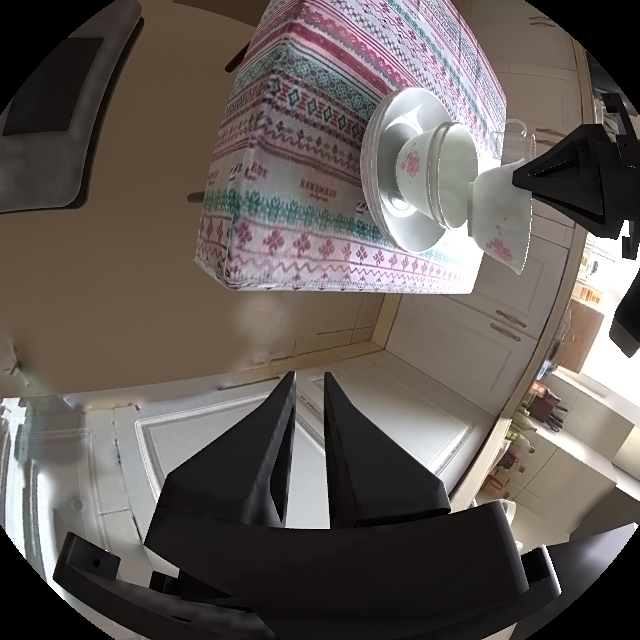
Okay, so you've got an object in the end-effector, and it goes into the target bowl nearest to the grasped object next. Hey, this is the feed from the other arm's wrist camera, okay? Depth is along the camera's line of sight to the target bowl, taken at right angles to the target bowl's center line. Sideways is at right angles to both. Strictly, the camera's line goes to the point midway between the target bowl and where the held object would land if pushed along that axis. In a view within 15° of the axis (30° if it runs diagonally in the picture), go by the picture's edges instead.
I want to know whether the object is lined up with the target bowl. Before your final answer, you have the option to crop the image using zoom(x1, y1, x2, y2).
zoom(340, 40, 620, 320)
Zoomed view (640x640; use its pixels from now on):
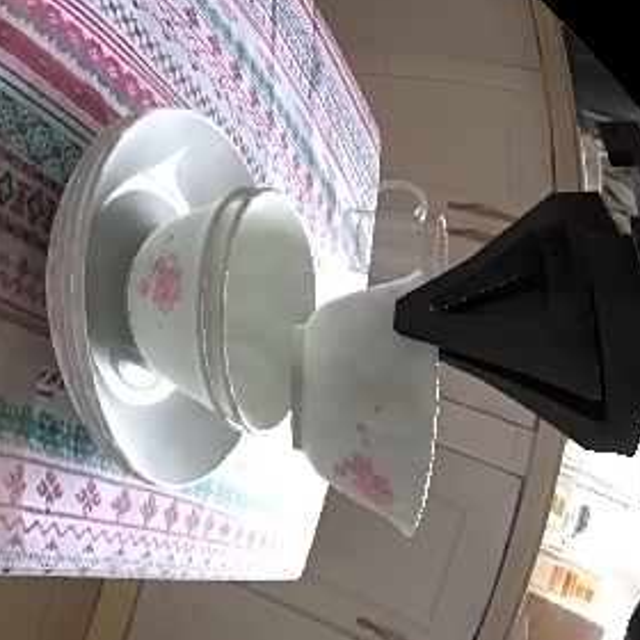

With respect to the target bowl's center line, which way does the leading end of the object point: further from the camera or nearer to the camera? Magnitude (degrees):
14° nearer

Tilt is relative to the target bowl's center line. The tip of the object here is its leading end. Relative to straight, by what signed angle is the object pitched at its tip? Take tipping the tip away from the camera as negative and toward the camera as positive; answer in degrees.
+14°

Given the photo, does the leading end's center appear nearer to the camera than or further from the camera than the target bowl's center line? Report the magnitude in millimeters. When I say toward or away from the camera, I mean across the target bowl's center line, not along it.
Can't tell exactly from this view: probably between 3 mm nearer and 8 mm further. A closer look or another angle would help.

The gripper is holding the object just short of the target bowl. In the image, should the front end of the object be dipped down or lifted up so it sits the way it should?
up
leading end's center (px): [297, 387]
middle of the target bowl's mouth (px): [277, 314]
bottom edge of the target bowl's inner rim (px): [266, 430]
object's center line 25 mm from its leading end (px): [354, 394]
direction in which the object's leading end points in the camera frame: [-0.79, -0.21, 0.57]
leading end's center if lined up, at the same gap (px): [302, 318]
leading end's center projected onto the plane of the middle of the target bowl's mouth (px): [273, 382]
